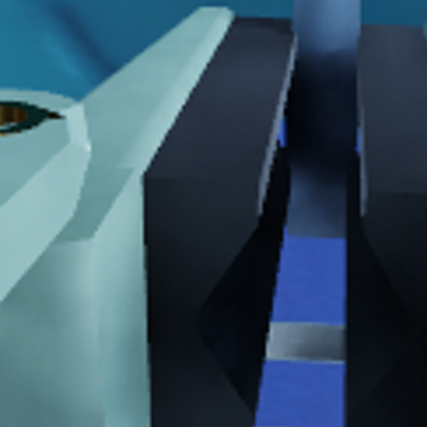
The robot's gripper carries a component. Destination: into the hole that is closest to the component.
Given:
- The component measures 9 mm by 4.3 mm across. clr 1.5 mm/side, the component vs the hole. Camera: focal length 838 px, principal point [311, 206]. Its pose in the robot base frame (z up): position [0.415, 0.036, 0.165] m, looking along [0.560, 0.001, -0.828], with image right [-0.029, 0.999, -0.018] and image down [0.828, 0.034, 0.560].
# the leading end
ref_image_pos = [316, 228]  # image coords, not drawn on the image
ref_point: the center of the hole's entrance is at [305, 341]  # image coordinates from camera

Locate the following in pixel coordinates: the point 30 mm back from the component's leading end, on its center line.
[326, 25]
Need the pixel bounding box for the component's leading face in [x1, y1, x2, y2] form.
[285, 217, 347, 239]
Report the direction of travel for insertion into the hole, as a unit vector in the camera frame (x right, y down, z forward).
[-0.04, 0.83, 0.56]
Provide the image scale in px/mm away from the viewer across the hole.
4.6
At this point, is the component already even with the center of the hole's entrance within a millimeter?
No
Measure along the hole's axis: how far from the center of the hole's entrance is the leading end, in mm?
22.8 mm
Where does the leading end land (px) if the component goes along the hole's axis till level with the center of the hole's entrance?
[310, 352]
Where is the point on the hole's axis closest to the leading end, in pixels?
[312, 219]
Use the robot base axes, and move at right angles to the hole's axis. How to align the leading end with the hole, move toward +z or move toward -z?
-z
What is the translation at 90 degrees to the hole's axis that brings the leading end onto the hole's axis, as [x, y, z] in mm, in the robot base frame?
[0.0, -0.7, -2.2]
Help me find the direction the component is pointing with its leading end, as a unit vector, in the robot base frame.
[1.00, 0.00, -0.09]
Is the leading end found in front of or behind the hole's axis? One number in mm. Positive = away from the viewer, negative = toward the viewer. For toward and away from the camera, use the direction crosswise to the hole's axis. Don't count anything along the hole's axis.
-2.2
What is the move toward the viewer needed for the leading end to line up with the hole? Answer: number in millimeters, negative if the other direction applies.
-2.2
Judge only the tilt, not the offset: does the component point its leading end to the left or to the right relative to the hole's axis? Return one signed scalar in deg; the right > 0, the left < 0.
0
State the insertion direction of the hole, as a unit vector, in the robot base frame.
[1.00, -0.01, 0.00]
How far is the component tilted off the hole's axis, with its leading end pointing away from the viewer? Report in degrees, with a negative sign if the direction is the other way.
+5
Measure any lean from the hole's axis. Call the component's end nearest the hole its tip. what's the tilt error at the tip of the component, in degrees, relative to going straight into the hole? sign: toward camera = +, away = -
-5°
